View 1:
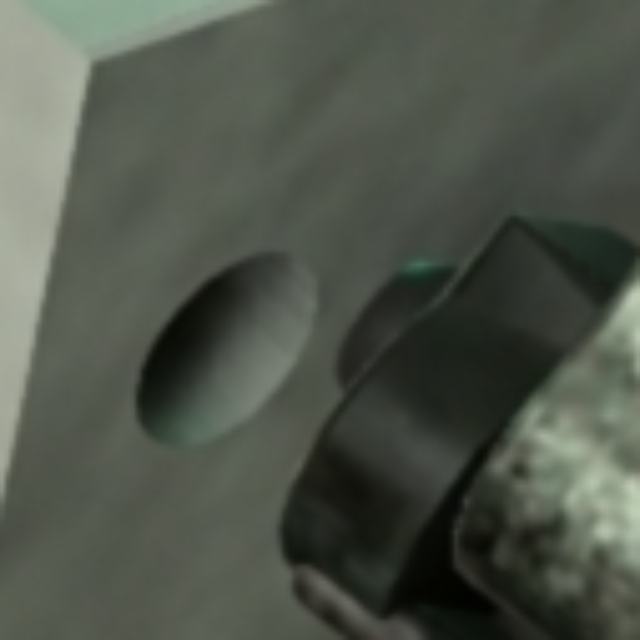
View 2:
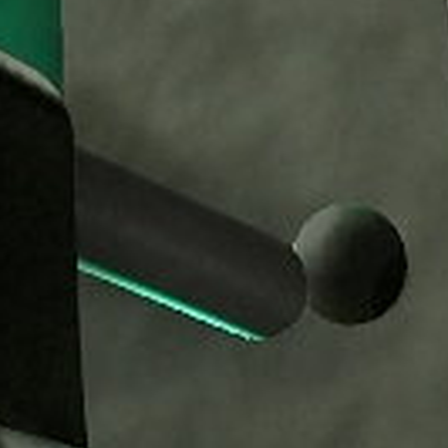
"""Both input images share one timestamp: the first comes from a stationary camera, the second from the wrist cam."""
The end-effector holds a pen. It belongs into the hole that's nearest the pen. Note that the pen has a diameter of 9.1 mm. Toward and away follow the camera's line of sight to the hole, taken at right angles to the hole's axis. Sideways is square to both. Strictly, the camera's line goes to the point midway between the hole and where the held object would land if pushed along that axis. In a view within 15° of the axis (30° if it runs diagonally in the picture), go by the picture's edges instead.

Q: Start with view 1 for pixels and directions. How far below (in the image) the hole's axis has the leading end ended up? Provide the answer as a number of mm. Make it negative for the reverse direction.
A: -5.6
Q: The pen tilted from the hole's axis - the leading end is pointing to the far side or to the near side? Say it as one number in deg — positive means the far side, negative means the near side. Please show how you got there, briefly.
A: Leading end at [383, 324]
10 mm back along its center line: [548, 445]
If it were straight, that would be at [523, 445]
The difference has a component of 23.3 px to the far side
At about 11.09 px/mm, that's 23.3 / 11.09 = 2.1 mm
Its tail end leans asin(2.1 / 10) = 12° that way, so its leading end points to the near side
=> -12
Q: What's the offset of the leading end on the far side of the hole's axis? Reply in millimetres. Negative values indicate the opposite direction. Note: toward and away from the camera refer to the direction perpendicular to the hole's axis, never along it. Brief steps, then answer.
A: View 1: leading end at [383, 324], hole at [227, 349]
View 2: leading end at [277, 293], hole at [347, 263]
Let g be the gap along the axis, d the offset away from view 1's camera, and s the offset downward in view 1
s ≈ -5.6 mm
In view 1 it looks 4.7 mm out along the axis: 0.84 g + 0.54 d = 4.7
In view 2 it looks 4.1 mm out along the axis: 0.46 g + 0.87 d - 0.19 s = 4.1
Solving: g = 5.1 mm, d = 0.8 mm
=> +0.8
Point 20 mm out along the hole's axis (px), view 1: [506, 594]
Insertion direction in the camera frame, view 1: [-0.64, -0.53, 0.56]
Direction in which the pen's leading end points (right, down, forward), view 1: [-0.76, -0.54, 0.37]
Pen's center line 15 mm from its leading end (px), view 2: [160, 242]
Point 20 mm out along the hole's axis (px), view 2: [238, 206]
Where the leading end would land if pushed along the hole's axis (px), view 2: [304, 305]
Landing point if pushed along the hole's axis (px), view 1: [313, 265]
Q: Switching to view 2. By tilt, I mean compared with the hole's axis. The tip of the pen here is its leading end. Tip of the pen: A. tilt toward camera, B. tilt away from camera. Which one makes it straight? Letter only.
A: B
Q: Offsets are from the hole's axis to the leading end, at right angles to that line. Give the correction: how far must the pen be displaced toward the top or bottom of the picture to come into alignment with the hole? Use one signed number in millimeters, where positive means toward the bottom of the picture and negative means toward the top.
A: -5.2 mm
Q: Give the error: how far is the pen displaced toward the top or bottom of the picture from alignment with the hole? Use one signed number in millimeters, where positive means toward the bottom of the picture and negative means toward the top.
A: +5.2 mm
